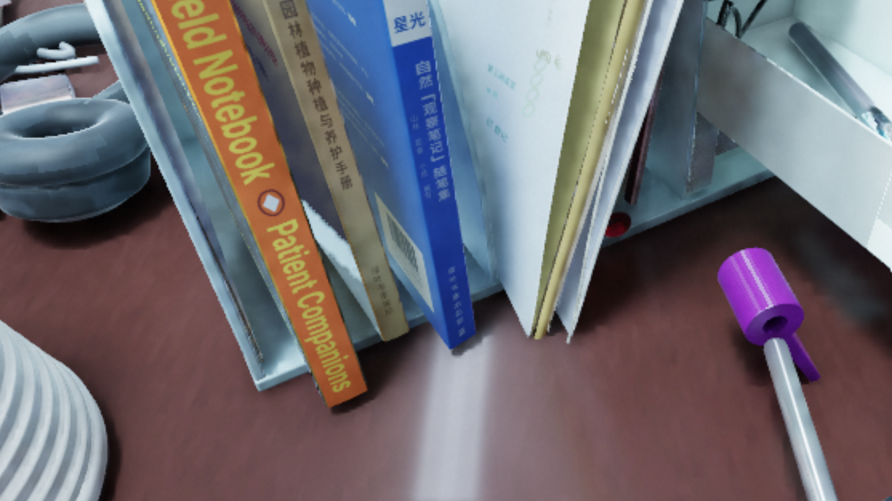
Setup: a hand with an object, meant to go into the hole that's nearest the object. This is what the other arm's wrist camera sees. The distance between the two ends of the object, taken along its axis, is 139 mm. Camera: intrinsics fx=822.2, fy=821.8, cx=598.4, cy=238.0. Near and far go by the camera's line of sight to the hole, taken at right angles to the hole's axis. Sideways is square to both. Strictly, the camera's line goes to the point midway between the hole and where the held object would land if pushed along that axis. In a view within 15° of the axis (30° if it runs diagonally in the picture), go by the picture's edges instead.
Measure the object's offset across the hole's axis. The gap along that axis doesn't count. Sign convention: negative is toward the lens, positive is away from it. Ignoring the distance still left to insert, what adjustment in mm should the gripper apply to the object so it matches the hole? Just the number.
-5.2

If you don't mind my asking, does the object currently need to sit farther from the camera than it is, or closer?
closer

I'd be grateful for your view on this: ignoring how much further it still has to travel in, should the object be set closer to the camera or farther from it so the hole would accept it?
closer

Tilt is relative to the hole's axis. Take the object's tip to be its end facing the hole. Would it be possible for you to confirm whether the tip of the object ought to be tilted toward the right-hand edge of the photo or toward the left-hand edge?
It ought to be tilted toward the left-hand edge.

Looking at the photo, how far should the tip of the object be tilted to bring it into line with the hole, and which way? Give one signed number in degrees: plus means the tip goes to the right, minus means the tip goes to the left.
-7°

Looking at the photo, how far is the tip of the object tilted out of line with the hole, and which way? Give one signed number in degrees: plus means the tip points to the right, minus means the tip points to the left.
7°

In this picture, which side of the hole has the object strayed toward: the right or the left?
It has strayed toward the left.

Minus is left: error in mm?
-3.9 mm

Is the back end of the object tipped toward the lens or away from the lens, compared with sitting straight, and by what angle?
Toward the lens, 11°

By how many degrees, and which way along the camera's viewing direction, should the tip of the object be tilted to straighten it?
11° toward the camera
